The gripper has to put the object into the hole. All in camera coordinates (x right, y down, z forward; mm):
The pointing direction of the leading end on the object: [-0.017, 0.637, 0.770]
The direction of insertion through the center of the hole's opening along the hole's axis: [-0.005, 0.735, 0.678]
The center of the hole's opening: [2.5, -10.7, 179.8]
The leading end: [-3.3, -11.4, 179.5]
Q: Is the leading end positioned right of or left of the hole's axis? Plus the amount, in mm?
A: 6 mm left
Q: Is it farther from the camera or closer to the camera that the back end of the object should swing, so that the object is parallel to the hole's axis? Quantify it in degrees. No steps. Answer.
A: 8° farther
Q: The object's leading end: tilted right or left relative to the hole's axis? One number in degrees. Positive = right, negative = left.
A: -1
